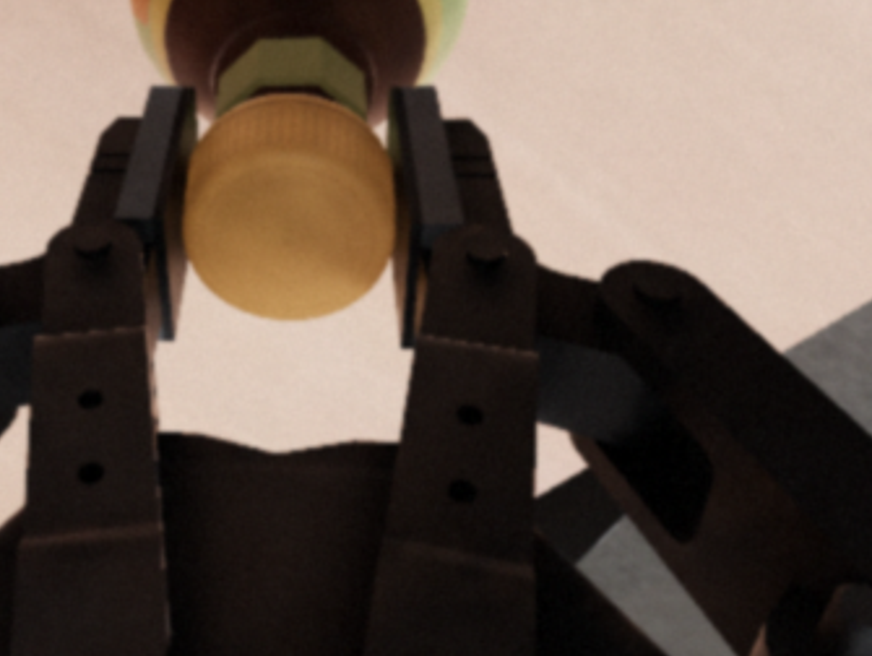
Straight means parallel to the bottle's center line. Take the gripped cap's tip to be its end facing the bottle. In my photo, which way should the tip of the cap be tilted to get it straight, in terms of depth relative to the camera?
Toward the camera

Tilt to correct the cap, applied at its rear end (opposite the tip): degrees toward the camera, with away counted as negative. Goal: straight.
-5°

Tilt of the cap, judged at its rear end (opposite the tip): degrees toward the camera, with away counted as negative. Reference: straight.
5°
